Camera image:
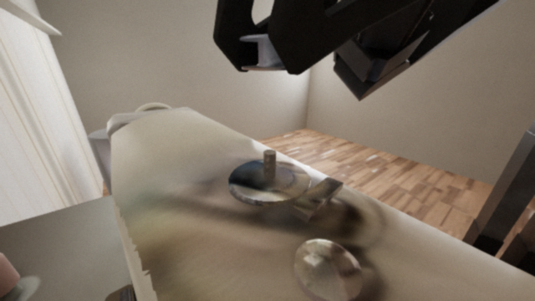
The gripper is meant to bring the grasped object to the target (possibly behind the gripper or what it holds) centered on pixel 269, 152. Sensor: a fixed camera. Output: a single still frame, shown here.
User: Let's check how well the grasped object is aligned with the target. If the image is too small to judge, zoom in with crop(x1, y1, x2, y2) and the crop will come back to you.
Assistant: crop(180, 10, 400, 230)
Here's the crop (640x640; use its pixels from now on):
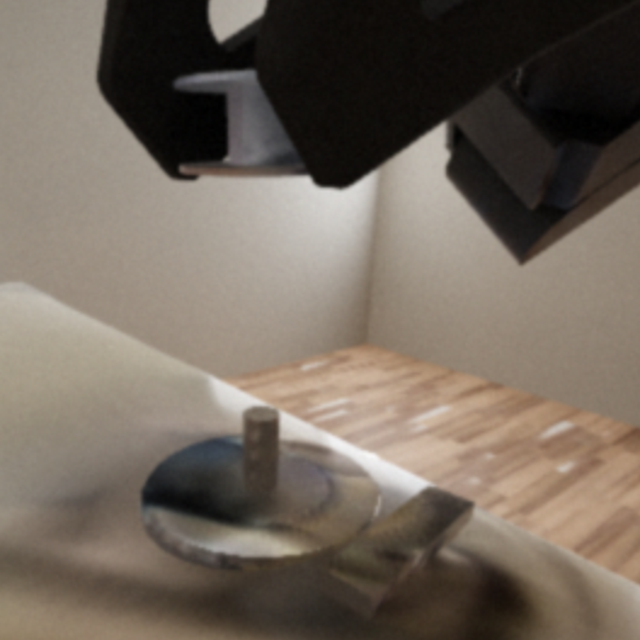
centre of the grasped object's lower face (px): [273, 170]
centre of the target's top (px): [261, 413]
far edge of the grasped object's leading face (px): [273, 165]
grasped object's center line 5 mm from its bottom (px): [273, 119]
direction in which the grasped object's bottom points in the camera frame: [0.01, 0.89, 0.45]
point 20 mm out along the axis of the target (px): [263, 277]
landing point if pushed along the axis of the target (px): [268, 437]
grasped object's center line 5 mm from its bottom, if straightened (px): [274, 119]
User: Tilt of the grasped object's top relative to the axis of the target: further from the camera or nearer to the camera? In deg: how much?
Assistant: nearer, 3°
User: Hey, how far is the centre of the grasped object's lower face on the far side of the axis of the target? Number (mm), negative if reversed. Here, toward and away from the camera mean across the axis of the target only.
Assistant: -7.9
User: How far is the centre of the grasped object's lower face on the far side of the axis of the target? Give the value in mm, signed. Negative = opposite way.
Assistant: -7.9
